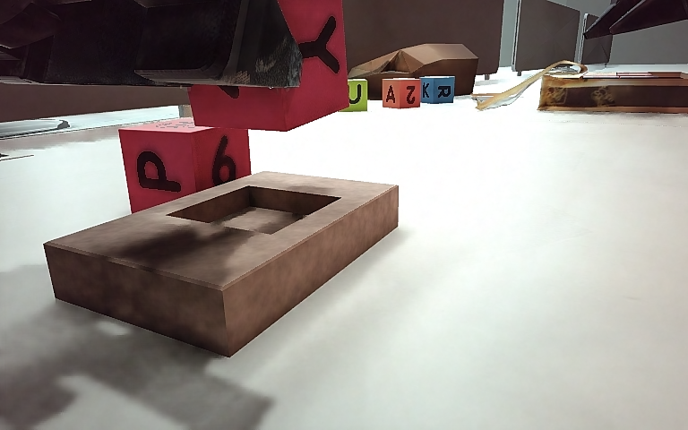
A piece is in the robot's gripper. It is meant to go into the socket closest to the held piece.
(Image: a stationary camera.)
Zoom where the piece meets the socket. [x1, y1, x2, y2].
[110, 0, 450, 340]
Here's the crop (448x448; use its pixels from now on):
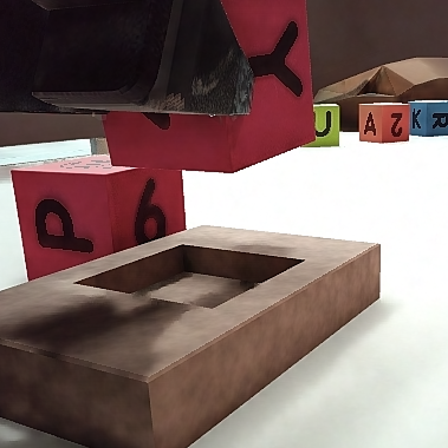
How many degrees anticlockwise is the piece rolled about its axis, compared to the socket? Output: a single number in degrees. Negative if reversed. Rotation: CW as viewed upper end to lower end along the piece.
-2
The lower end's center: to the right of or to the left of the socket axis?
Right
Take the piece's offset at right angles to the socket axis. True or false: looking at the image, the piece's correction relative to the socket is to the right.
False
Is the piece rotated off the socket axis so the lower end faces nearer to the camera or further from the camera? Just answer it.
Further
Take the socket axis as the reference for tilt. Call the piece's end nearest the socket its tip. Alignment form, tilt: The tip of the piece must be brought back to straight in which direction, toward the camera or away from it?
The tip must be brought back 4° toward the camera.
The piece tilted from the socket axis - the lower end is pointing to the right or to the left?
Right
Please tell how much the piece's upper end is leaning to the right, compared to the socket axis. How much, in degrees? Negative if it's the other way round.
-4
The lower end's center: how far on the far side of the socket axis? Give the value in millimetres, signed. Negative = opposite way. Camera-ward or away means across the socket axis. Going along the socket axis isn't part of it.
15
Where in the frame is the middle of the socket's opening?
(194, 271)
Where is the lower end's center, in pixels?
(217, 153)
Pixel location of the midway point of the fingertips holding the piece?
(191, 100)
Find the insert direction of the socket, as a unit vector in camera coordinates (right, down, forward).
[0.02, 0.95, 0.31]
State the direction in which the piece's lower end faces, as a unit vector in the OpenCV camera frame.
[0.08, 0.92, 0.39]
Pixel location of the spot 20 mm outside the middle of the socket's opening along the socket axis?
(190, 213)
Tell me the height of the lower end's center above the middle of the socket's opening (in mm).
37 mm
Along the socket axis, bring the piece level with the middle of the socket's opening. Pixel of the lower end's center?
(223, 257)
